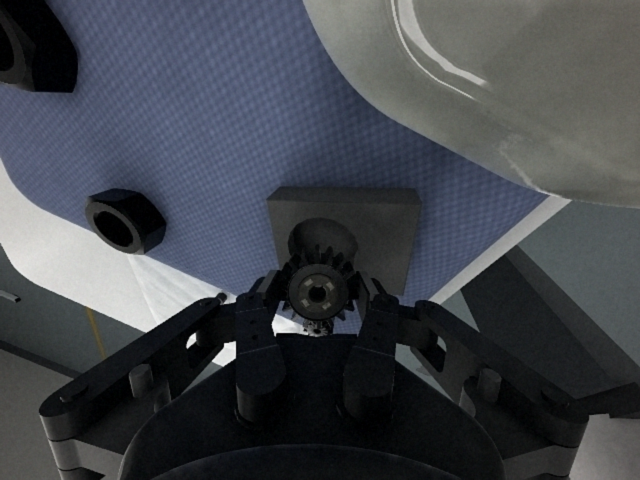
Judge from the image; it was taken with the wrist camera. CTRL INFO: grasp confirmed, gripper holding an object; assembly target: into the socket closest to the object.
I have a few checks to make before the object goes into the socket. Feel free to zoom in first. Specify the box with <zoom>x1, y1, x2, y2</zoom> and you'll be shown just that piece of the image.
<zoom>230, 170, 400, 340</zoom>
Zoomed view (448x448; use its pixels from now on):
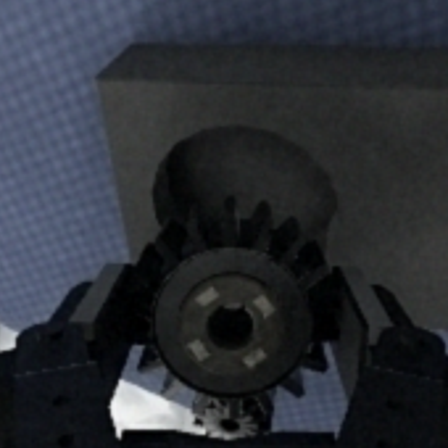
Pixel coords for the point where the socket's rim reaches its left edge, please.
(152, 182)
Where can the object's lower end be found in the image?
(232, 290)
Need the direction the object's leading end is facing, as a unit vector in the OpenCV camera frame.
[0.00, -0.19, 0.98]
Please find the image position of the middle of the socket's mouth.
(243, 210)
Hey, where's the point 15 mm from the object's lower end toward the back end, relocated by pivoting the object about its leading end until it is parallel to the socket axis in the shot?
(220, 331)
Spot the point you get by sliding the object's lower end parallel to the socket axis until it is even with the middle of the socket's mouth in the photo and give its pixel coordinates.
(244, 249)
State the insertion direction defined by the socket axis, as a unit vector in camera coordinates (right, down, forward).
[0.19, -0.53, 0.83]
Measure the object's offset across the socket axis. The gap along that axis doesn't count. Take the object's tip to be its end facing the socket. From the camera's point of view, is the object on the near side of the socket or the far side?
The far side.
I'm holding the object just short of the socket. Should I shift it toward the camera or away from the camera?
I should shift it toward the camera.
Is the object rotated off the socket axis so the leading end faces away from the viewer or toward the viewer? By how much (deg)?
Away, 23°
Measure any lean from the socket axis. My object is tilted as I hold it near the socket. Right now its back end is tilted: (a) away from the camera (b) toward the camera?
b
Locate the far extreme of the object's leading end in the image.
(209, 377)
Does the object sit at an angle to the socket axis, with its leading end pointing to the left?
Yes
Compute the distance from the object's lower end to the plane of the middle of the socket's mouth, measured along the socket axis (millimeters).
17.7 mm
